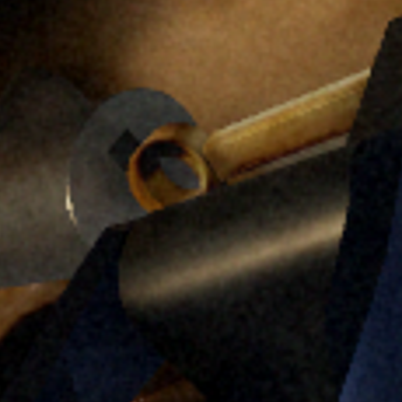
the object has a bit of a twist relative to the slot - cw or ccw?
cw
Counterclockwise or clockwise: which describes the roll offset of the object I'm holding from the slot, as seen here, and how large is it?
Clockwise, 9°.
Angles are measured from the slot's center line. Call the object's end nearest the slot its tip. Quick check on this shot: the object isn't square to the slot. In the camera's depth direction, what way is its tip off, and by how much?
Toward the camera, 9°
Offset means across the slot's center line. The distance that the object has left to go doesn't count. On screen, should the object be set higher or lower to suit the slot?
higher
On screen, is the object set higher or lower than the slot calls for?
lower
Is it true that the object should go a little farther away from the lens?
Yes
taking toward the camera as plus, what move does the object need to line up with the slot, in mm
-5.9 mm
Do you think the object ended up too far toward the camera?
Yes
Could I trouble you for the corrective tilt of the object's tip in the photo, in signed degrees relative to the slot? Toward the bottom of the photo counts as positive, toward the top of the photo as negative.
-6°
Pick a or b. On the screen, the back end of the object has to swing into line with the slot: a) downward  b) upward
a
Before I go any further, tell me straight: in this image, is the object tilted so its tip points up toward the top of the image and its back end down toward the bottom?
No
